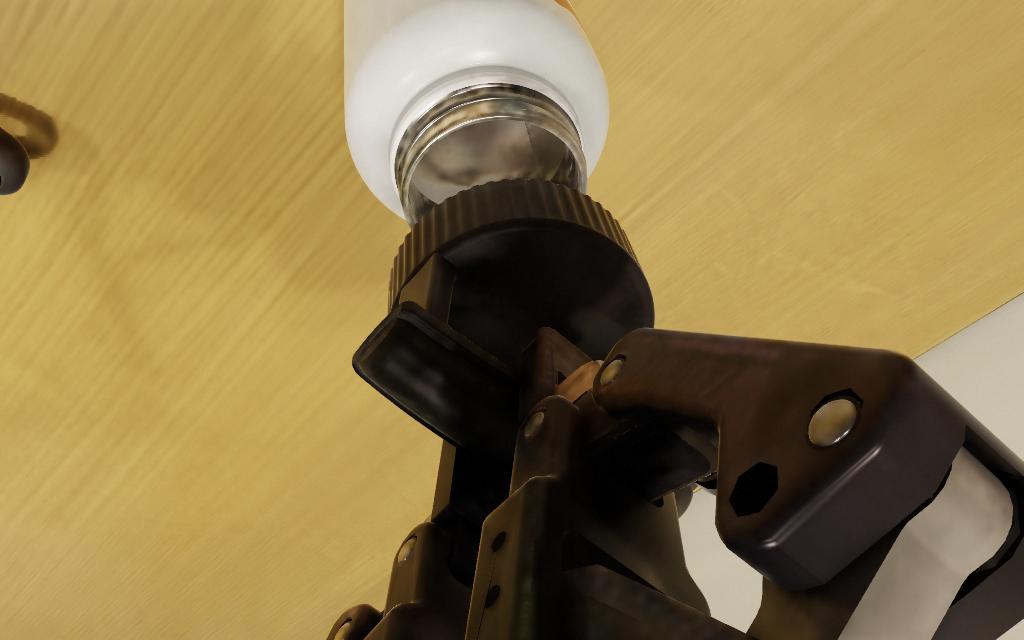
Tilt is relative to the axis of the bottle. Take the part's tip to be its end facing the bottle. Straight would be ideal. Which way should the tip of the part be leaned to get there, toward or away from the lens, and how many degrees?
Toward the lens, 11°
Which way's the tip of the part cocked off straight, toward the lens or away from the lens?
Away
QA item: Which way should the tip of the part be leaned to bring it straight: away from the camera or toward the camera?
The tip should be leaned 11° toward the camera.
